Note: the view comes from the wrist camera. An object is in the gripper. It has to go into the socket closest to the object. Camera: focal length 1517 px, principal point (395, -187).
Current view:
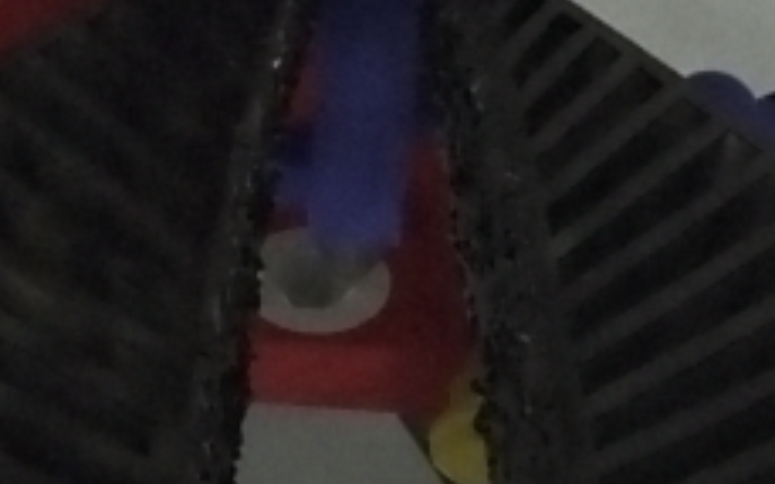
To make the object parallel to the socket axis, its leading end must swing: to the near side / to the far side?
near side
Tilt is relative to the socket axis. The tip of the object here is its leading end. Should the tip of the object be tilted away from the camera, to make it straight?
No
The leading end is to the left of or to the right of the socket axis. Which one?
right
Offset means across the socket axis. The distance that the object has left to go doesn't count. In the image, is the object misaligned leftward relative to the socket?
No
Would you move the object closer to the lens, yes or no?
No
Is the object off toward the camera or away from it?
toward
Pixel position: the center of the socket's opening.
(314, 280)
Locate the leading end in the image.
(350, 261)
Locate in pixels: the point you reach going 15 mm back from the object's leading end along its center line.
(358, 156)
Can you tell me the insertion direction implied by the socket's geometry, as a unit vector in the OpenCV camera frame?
[-0.09, 0.91, 0.42]
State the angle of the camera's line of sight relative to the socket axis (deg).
48
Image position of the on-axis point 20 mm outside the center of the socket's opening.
(328, 112)
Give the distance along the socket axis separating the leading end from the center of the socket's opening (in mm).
9.4
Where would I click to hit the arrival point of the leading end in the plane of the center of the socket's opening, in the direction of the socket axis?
(343, 340)
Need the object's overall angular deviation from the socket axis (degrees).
14
